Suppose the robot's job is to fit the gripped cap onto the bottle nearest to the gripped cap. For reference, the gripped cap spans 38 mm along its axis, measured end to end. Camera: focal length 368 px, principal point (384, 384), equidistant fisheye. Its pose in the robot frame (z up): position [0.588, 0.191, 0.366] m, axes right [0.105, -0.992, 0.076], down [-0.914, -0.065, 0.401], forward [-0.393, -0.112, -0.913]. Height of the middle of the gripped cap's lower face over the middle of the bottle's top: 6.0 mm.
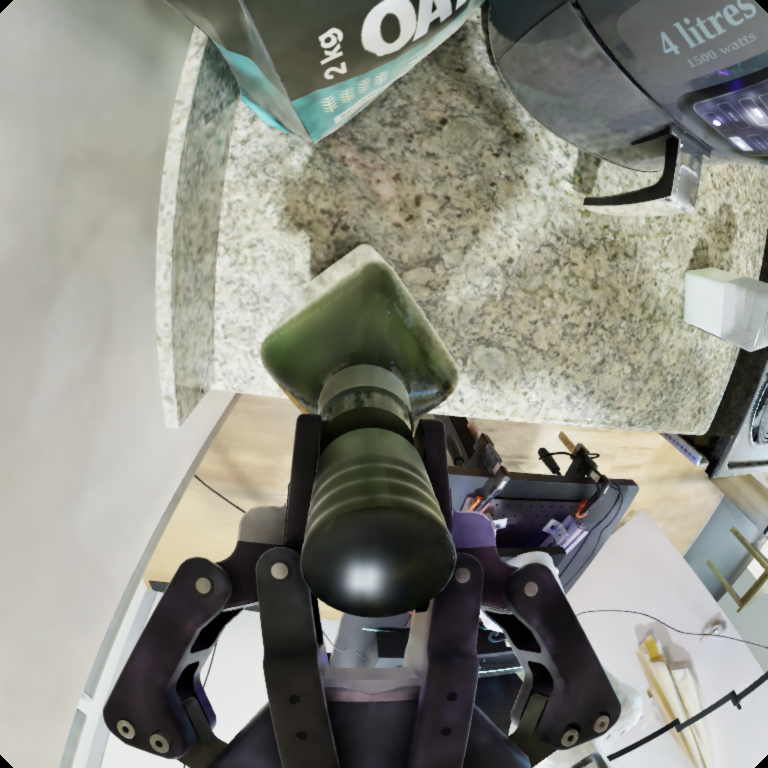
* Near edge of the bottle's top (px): (363, 406)
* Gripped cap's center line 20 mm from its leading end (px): (374, 519)
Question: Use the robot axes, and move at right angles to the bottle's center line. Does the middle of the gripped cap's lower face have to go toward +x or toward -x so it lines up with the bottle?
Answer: +x
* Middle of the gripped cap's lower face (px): (370, 478)
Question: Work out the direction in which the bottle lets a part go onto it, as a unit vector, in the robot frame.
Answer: [0.00, 0.00, -1.00]
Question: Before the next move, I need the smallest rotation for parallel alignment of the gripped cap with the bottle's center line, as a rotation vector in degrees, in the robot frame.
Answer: [1, -9, 0]
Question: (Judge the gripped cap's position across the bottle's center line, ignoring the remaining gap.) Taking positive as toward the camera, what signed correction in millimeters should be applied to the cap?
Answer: +5.9 mm
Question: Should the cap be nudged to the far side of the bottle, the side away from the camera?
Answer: No
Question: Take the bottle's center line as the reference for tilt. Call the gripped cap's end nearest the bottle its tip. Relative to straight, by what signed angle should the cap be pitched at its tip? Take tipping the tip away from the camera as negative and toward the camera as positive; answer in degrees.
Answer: +9°
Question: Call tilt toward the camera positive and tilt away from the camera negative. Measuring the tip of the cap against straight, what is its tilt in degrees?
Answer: -9°
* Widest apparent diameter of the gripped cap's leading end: 108 px
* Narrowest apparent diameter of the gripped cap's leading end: 93 px
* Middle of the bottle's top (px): (366, 449)
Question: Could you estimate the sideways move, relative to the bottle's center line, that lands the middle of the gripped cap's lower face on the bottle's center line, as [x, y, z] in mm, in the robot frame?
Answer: [5.8, 1.2, 0.0]
